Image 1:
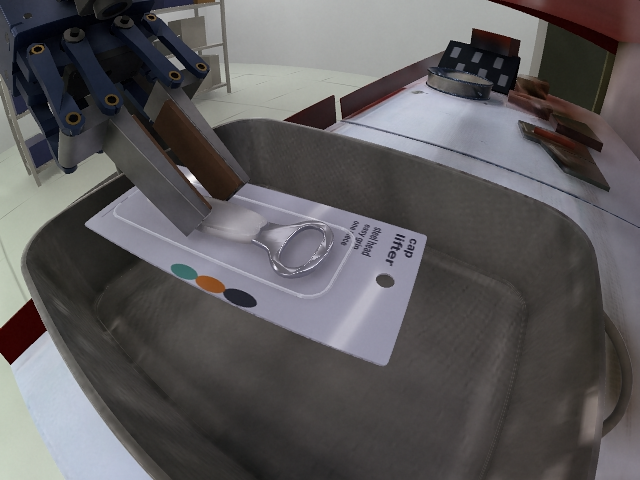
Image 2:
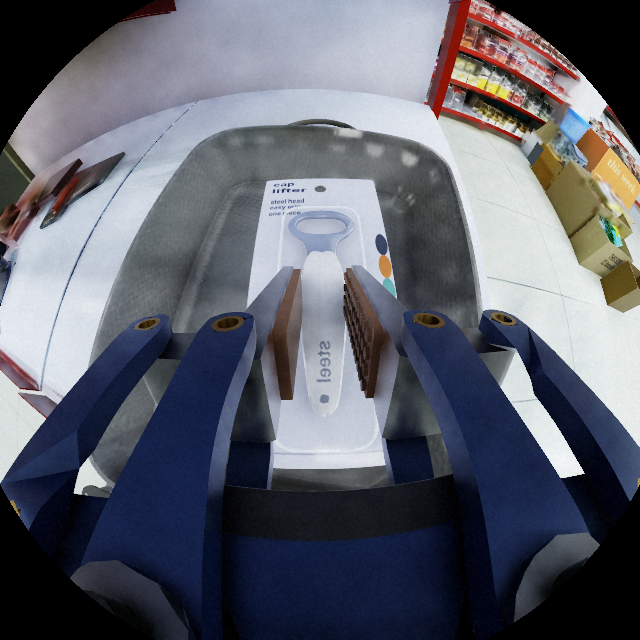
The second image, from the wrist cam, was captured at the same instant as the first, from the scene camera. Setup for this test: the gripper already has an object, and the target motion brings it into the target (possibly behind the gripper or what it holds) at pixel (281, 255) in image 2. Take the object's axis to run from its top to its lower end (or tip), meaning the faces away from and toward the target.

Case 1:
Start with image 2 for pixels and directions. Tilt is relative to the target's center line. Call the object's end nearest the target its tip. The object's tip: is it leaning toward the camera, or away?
toward
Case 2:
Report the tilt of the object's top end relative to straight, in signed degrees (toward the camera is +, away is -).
-2°
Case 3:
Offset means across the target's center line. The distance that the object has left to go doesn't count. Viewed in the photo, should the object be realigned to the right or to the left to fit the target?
Left
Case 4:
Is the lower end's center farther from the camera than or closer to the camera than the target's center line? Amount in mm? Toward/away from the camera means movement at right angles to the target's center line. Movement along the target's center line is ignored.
closer, 26.6 mm
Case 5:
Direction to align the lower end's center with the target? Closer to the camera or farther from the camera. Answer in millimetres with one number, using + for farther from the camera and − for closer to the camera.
26.6
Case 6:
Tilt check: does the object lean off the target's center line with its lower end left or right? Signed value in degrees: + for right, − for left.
0
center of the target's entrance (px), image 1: (303, 232)
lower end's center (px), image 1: (234, 229)
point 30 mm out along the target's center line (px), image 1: (302, 177)
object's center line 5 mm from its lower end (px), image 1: (233, 221)
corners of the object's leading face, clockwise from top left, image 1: (84, 225), (169, 164), (427, 237), (386, 368)
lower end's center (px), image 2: (322, 285)
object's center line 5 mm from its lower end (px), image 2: (322, 280)
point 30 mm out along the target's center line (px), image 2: (273, 219)
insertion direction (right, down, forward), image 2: [0.00, 0.32, 0.95]
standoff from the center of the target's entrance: 9.3 mm
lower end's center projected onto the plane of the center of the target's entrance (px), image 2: (322, 294)
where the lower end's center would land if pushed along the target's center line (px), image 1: (237, 245)
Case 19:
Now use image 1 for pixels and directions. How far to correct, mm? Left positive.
-32.0 mm
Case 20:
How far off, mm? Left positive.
32.0 mm
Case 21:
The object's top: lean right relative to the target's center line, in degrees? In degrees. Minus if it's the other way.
1
